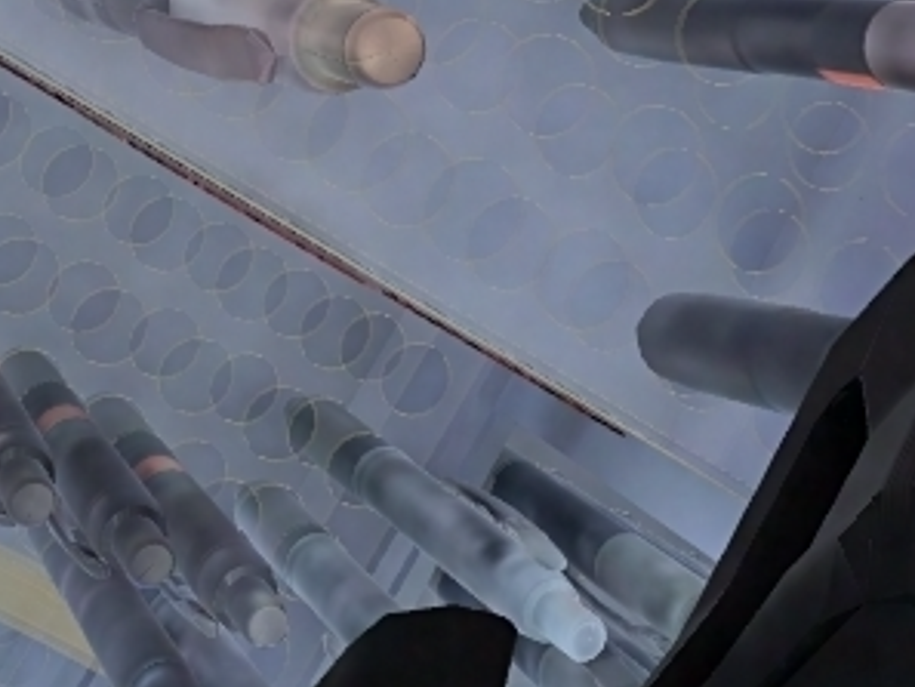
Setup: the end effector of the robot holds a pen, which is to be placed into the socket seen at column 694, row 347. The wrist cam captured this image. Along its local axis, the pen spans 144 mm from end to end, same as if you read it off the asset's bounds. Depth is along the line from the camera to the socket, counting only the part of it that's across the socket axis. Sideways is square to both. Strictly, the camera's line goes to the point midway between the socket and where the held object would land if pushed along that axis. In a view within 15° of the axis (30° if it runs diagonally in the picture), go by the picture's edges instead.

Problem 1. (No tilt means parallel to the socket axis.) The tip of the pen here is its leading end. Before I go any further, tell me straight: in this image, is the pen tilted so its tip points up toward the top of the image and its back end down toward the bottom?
No
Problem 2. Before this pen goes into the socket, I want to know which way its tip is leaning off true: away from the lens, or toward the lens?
Away from the lens
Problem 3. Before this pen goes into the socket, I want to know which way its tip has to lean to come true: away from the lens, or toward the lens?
Toward the lens
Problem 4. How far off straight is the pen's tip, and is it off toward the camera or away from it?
11°, away from the camera
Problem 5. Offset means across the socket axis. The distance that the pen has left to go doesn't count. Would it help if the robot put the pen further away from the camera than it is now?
Yes
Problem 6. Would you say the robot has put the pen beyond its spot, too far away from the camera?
No
